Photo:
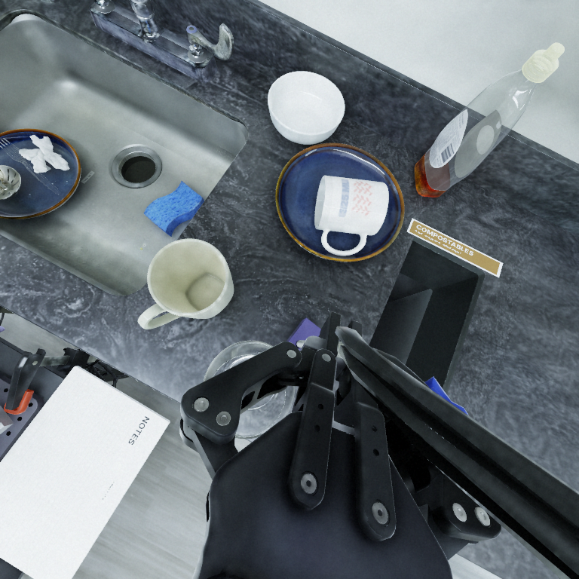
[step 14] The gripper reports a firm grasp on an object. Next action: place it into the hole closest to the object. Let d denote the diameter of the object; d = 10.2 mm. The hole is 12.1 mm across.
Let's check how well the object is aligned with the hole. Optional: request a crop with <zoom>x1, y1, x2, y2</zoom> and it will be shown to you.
<zoom>240, 290, 340, 390</zoom>
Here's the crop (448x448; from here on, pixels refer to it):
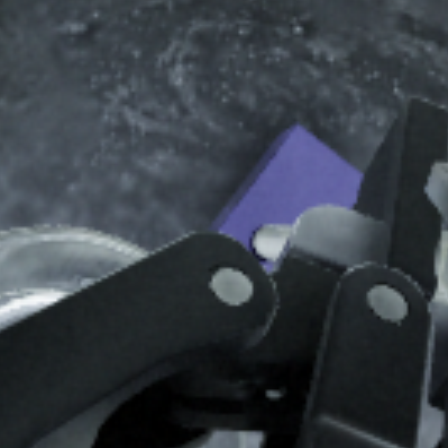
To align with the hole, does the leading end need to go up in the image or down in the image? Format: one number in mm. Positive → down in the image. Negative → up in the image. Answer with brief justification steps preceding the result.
Leading end at x=270, y=242, hole at x=268, y=244
Gap along the axis ≈ 5.9 mm
Pushed straight in, it lands at x=267, y=242
Its miss has a component of 2.3 px up in the image
Scale that way ≈ 3.25 px/mm
Offset = 2.3 / 3.25 = 0.7 mm
So: 0.7
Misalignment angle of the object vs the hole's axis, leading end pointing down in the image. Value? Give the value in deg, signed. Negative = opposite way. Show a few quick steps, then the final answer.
Leading end at x=270, y=242
50 mm back along its center line: x=293, y=245
If it were straight, that would be at x=296, y=241
The difference has a component of 3.6 px down in the image
At about 3.86 px/mm, that's 3.6 / 3.86 = 0.9 mm
Its tail end leans asin(0.9 / 50) = 1° that way, so its leading end points up in the image
So: -1
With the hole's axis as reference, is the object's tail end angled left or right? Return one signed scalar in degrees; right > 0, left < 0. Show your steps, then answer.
Leading end at x=270, y=242
50 mm back along its center line: x=293, y=245
If it were straight, that would be at x=296, y=241
The difference has a component of 3.1 px left
At about 3.69 px/mm, that's 3.1 / 3.69 = 0.8 mm
Its tail end leans asin(0.8 / 50) = 1° that way, so its leading end points right
So: -1
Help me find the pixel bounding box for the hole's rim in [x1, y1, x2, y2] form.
[249, 224, 287, 263]
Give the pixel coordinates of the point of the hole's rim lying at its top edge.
x=268, y=224
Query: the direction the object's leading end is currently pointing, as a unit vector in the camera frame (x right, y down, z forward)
[-0.08, 0.20, 0.98]
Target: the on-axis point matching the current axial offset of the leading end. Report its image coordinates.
x=271, y=244
